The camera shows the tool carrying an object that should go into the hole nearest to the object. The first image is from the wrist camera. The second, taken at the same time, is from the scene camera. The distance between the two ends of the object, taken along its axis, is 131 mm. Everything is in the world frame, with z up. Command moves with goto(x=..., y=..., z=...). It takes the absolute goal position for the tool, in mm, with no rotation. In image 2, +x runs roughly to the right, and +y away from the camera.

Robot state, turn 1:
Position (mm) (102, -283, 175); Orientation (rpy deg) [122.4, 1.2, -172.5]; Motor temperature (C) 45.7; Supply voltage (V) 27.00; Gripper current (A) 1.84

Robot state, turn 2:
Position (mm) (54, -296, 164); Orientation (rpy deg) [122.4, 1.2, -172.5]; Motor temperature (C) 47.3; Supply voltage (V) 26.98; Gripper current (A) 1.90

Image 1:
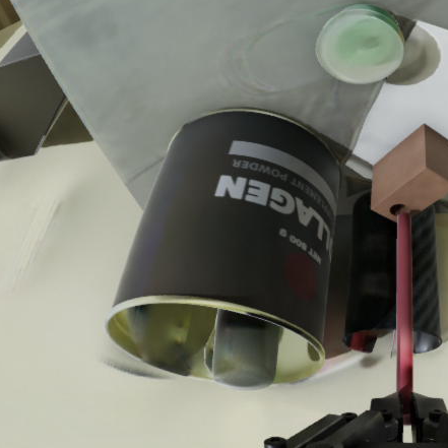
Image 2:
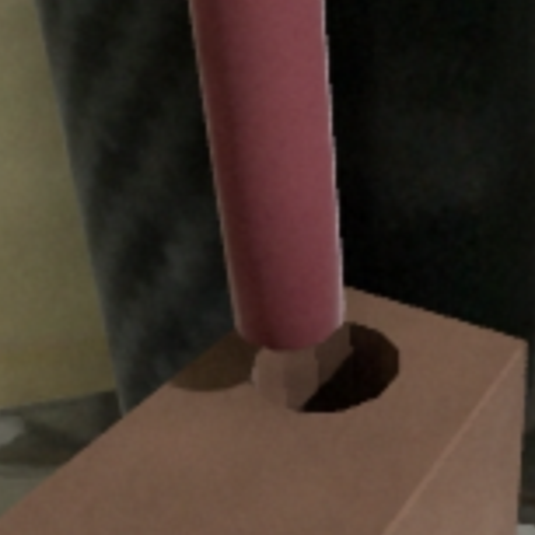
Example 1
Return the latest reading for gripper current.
1.90 A

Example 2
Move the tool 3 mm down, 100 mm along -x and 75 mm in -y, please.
goto(x=-46, y=-371, z=161)
